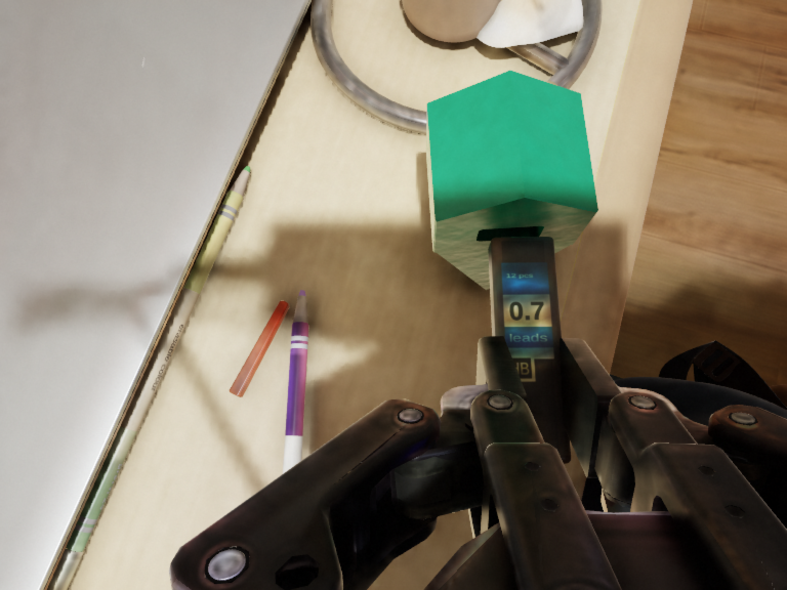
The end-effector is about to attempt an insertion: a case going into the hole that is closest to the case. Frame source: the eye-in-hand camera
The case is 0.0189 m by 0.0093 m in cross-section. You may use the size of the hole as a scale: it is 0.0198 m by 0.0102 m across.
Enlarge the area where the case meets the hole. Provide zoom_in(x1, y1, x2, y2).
zoom_in(350, 190, 610, 450)
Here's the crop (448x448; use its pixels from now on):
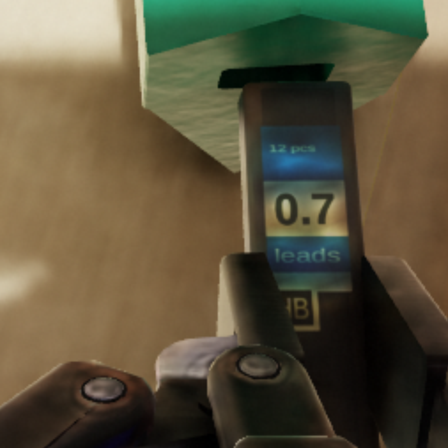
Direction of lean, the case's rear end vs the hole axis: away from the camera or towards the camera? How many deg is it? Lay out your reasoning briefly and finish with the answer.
If it were straight, the case would be seen about 70° from end-on
It's seen about 69° from end-on
Its rear end leans 70 - 69 = 1° towards the camera, so its leading end points away from the camera
Answer: Towards, 1°
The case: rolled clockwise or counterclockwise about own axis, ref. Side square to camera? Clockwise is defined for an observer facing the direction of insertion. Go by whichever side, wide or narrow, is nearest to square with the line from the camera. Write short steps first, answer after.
Across its leading end, its midline runs from (239, 89) to (346, 88)
Square to the camera, that would run from (239, 93) to (347, 84)
So it's rolled about 11° clockwise
Answer: Clockwise
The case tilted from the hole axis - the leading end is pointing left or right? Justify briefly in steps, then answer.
Leading end at (293, 88)
30 mm back along its center line: (303, 254)
If it were straight, that would be at (311, 254)
The difference has a component of 7.9 px left
At about 6.05 px/mm, that's 7.9 / 6.05 = 1.3 mm
Its rear end leans asin(1.3 / 30) = 2° that way, so its leading end points right
Answer: Right
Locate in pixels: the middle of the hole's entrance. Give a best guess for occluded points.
(274, 76)
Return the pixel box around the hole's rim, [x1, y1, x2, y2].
[216, 62, 336, 89]
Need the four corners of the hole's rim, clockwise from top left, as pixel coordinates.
(222, 69), (336, 62), (324, 83), (216, 89)
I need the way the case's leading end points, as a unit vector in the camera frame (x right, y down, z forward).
[0.00, -0.96, 0.27]
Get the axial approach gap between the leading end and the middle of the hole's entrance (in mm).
2.5 mm
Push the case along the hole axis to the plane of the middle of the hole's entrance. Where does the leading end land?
(291, 75)
